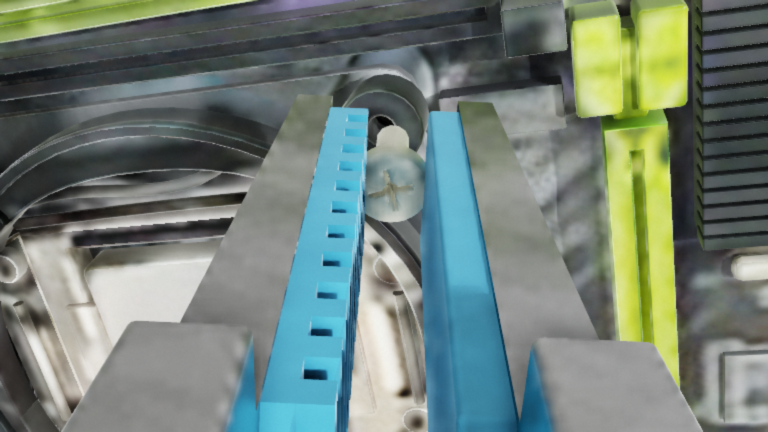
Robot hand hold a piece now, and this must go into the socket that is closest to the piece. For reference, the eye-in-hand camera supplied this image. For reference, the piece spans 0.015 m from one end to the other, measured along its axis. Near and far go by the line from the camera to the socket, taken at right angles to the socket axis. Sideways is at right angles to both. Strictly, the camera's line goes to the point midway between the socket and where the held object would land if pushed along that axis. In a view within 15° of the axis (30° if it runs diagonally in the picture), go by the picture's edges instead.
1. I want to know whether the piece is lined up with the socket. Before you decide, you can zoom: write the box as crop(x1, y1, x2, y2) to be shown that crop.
crop(330, 40, 510, 220)
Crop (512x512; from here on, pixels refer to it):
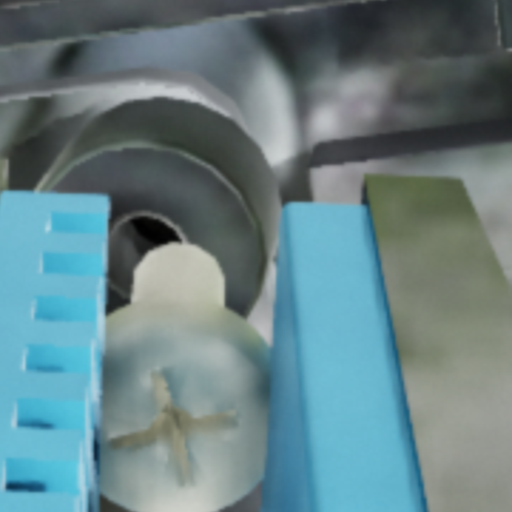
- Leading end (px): [178, 282]
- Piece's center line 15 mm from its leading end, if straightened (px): [119, 428]

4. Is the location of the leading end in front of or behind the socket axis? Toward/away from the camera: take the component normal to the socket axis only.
In front

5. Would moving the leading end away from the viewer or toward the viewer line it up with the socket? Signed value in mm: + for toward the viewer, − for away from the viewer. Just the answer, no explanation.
-4.7

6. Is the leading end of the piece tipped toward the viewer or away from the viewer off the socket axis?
Away

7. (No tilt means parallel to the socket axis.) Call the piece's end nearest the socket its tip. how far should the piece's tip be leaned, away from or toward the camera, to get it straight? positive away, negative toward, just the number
-3°
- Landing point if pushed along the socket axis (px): [216, 189]
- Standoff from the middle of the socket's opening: 12.2 mm

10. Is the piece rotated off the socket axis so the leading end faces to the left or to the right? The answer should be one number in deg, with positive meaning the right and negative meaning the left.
-7
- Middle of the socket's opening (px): [144, 257]
